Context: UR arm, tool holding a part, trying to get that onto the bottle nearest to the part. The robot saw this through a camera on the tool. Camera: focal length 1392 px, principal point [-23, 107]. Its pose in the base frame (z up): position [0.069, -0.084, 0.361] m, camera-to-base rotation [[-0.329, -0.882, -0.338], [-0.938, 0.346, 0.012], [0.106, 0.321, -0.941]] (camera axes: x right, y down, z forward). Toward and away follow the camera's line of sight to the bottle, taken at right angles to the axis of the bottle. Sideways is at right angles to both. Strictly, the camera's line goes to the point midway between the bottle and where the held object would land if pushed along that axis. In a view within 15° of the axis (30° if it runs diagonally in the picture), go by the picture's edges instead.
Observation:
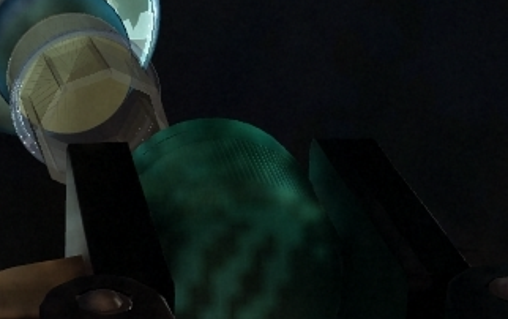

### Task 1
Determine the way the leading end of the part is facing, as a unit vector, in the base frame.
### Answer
[0.01, -0.09, -1.00]
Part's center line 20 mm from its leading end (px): [237, 284]
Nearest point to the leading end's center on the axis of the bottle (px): [156, 227]
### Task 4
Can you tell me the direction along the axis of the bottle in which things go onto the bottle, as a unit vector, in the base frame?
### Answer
[0.00, 0.00, -1.00]
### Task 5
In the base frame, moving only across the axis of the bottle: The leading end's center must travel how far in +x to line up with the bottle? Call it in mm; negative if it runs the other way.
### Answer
-0.1
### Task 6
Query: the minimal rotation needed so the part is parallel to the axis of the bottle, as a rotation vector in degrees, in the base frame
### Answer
[5, 1, 0]
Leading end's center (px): [205, 208]
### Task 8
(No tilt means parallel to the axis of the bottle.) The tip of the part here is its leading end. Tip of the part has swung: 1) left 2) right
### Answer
2
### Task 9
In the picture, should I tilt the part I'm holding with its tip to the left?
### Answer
Yes
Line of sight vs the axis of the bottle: 23 degrees
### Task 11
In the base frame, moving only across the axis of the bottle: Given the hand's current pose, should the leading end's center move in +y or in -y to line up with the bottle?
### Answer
+y
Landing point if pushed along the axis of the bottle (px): [145, 118]
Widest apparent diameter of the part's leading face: 198 px
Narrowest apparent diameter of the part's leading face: 175 px
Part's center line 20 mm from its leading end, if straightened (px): [251, 277]
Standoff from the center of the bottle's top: 34.9 mm
